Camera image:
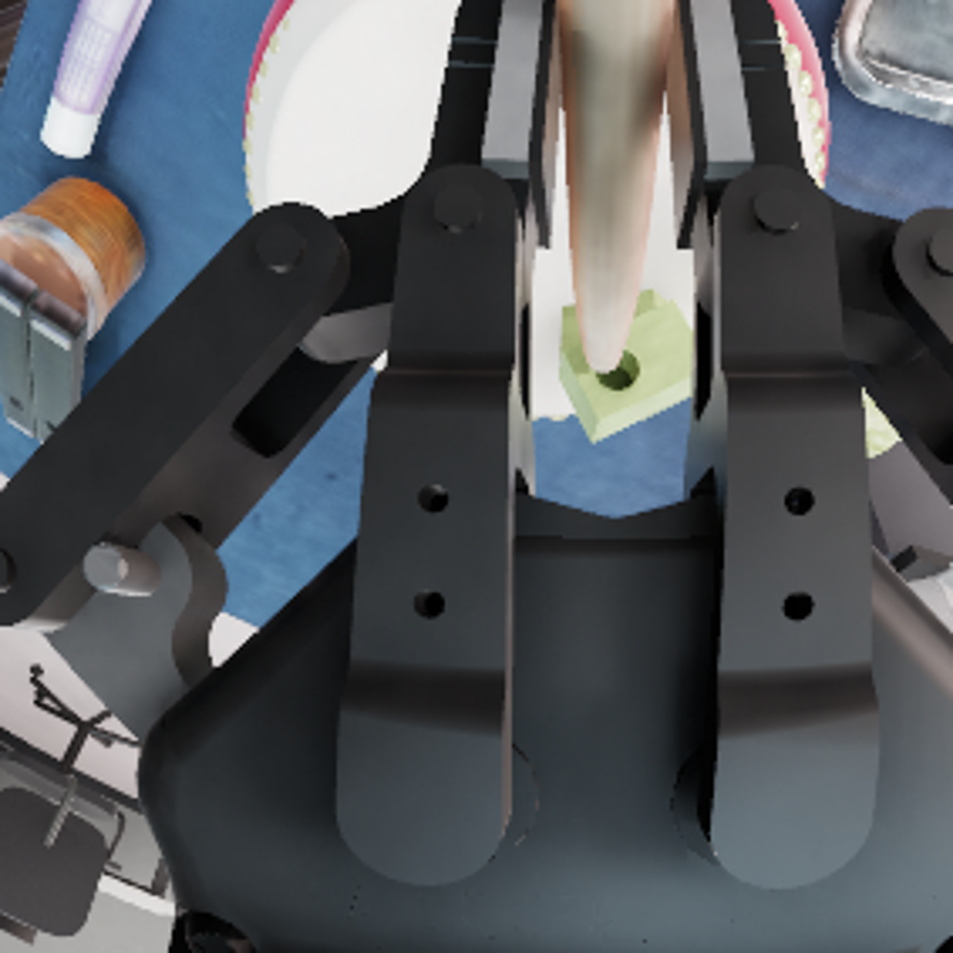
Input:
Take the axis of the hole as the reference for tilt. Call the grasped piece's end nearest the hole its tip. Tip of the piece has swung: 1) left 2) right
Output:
2

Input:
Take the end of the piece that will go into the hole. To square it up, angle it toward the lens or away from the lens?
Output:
Away from the lens

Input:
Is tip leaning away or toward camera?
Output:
toward

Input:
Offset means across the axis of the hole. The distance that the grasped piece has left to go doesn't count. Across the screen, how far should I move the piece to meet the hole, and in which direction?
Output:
5 mm to the right
